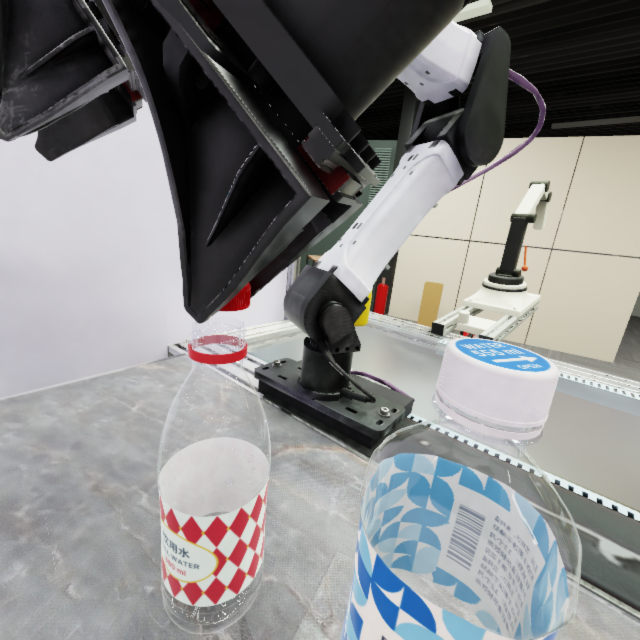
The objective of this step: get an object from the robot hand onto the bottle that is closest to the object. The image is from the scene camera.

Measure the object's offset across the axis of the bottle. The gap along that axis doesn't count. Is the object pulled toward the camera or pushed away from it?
pushed
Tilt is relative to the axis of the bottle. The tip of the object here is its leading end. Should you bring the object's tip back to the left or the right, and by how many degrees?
The right, 2°
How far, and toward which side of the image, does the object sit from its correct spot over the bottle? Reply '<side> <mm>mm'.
right 0.9mm
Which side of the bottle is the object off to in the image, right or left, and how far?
Right, 0.9 mm
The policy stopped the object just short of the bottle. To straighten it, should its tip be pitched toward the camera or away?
Its tip should be pitched toward the camera.
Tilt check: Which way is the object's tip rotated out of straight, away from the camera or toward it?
The tip is rotated 3° away from the camera.
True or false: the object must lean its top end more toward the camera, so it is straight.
False
